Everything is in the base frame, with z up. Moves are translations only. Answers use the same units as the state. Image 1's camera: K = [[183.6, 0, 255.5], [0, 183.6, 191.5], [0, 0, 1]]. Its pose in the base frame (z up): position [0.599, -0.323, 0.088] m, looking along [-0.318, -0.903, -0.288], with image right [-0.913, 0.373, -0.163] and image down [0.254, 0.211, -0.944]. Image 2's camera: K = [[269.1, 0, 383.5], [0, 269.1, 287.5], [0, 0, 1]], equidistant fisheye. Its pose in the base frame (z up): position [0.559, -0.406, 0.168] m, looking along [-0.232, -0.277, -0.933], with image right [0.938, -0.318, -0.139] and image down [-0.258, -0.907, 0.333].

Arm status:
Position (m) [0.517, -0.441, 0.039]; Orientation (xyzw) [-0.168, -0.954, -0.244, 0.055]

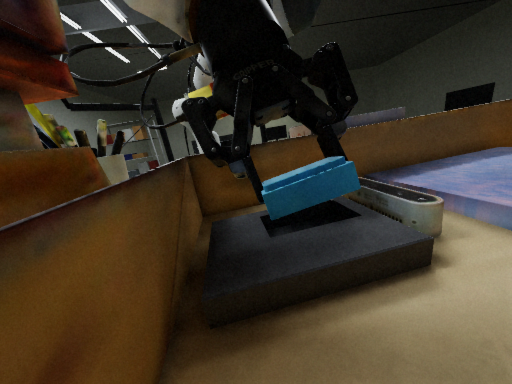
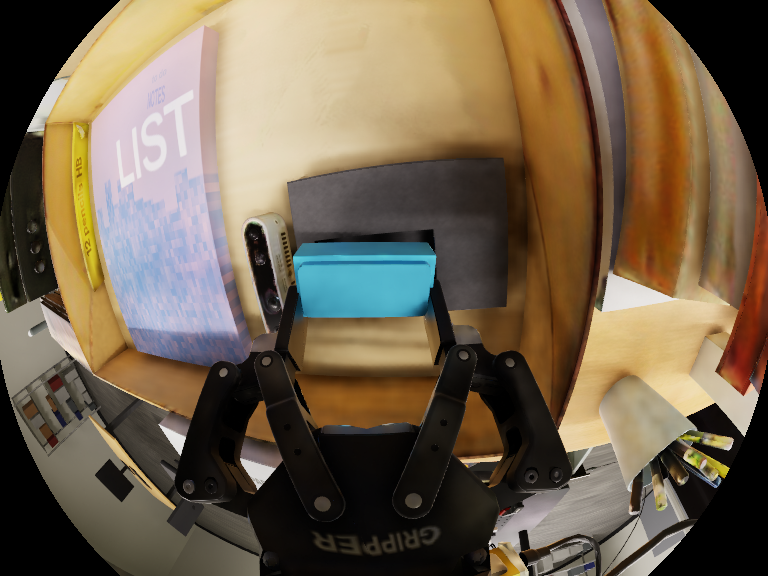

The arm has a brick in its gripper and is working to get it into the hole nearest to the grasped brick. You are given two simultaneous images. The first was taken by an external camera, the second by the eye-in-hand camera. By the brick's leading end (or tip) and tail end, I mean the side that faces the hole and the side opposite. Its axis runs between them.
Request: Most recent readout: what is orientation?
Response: [-0.168, -0.954, -0.244, 0.055]
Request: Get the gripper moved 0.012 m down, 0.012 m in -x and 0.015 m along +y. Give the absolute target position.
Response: [0.505, -0.426, 0.027]
